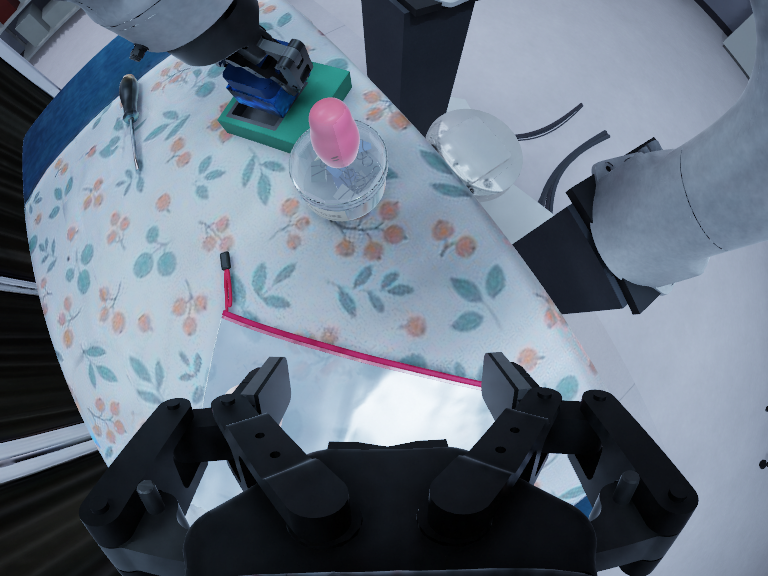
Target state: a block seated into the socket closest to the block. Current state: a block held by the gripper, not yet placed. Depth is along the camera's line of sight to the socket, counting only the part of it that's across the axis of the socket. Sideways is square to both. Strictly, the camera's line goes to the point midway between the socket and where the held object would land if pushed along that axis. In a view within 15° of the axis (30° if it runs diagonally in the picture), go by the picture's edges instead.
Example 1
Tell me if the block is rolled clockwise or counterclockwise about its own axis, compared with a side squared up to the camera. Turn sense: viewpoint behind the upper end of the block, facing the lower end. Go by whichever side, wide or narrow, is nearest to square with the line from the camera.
Counterclockwise
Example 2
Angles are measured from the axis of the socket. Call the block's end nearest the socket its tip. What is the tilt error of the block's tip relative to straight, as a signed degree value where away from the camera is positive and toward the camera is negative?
+10°
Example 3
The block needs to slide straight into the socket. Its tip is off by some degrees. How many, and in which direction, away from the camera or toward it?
10 degrees, away from the camera.
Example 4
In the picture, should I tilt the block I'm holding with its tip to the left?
Yes
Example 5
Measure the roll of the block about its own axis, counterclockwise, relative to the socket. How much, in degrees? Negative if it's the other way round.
-2
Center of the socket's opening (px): (266, 98)
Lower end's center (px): (274, 87)
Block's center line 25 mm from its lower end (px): (267, 76)
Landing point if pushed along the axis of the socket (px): (277, 94)
